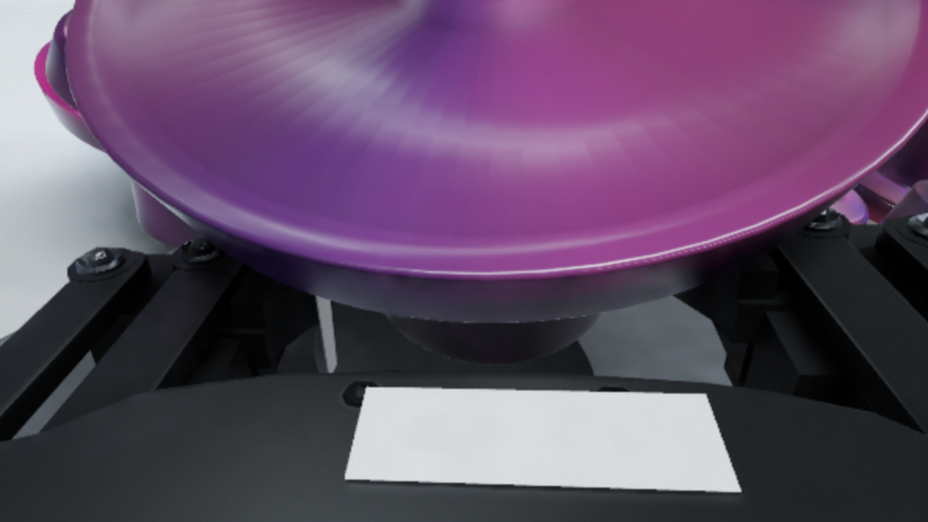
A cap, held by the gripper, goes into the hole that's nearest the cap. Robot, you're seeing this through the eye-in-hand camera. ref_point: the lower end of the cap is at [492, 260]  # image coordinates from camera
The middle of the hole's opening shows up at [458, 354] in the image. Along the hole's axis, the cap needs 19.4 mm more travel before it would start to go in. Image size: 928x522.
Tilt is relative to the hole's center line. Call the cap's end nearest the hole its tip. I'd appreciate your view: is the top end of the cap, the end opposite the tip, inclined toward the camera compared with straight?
Yes
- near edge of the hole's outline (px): [422, 464]
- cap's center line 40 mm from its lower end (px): [490, 10]
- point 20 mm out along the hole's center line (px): [490, 257]

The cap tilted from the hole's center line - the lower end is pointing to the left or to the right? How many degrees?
right, 12°
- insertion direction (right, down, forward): [-0.21, 0.77, 0.60]

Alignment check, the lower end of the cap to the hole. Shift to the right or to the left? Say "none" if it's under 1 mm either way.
none
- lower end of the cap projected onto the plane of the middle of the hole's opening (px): [461, 353]

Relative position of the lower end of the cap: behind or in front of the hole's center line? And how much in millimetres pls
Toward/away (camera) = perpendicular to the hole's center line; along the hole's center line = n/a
behind, 0.5 mm
